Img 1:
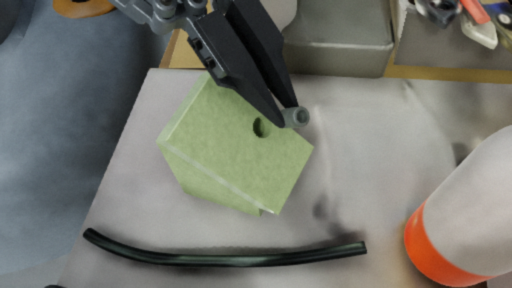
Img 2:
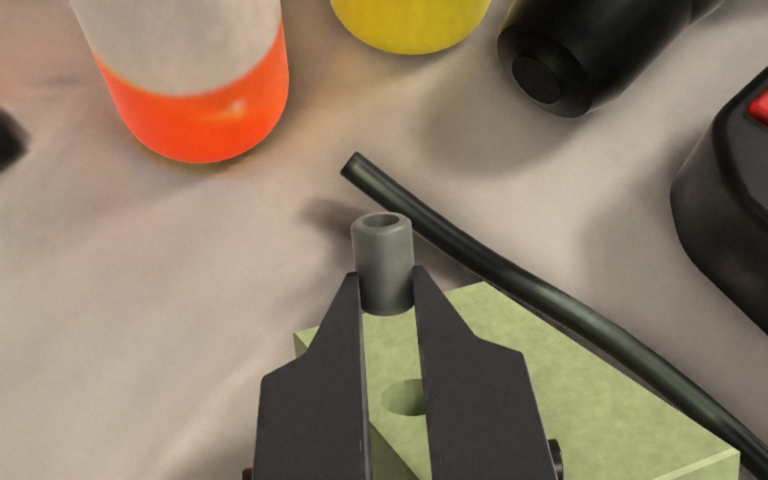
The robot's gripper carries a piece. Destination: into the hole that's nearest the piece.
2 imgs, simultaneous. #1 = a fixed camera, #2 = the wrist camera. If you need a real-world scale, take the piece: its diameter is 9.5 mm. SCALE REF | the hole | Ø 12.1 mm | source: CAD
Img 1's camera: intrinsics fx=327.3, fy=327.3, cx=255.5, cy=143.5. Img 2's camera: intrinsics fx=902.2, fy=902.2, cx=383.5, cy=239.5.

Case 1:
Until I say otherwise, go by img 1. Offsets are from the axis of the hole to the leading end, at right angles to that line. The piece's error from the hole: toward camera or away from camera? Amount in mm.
Away from camera, 2.2 mm.
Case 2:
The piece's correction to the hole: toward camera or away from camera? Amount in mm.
Toward camera, 2.2 mm.
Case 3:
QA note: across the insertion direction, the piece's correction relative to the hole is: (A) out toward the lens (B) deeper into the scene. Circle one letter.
A
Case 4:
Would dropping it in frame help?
Yes
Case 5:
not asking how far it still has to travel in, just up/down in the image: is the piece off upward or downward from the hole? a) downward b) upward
b
